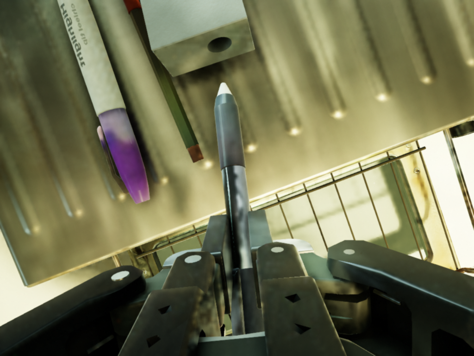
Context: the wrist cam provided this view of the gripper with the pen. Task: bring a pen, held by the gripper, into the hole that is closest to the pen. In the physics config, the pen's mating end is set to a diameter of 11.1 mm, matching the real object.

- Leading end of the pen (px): (223, 83)
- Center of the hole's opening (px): (219, 44)
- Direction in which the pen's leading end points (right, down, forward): [-0.11, -0.93, 0.34]
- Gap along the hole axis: 20 mm
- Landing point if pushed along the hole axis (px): (213, 47)
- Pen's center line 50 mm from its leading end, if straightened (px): (250, 184)
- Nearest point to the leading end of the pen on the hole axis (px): (229, 81)
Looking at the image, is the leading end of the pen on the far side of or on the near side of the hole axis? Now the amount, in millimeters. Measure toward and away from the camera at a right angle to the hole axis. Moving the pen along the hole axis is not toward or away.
0 mm
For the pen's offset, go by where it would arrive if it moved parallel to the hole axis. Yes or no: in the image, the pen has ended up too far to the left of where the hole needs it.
Yes
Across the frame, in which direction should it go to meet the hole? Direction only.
right
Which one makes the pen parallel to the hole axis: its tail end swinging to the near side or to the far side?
Far side
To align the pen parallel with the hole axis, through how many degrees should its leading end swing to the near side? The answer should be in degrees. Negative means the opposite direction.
8.5
